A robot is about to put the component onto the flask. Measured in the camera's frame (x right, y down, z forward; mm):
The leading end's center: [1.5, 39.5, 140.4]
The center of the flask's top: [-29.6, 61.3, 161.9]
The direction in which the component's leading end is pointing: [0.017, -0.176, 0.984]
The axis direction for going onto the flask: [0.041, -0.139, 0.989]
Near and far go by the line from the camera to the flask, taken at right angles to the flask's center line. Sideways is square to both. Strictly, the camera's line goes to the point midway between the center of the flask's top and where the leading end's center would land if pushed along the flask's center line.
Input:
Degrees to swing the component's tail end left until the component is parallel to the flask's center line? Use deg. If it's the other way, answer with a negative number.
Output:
2
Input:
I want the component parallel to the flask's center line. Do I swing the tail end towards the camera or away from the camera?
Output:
Towards
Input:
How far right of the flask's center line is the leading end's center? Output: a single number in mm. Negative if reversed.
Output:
24.0
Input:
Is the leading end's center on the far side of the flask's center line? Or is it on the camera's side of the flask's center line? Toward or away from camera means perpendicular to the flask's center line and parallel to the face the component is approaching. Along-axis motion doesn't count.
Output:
Camera's side
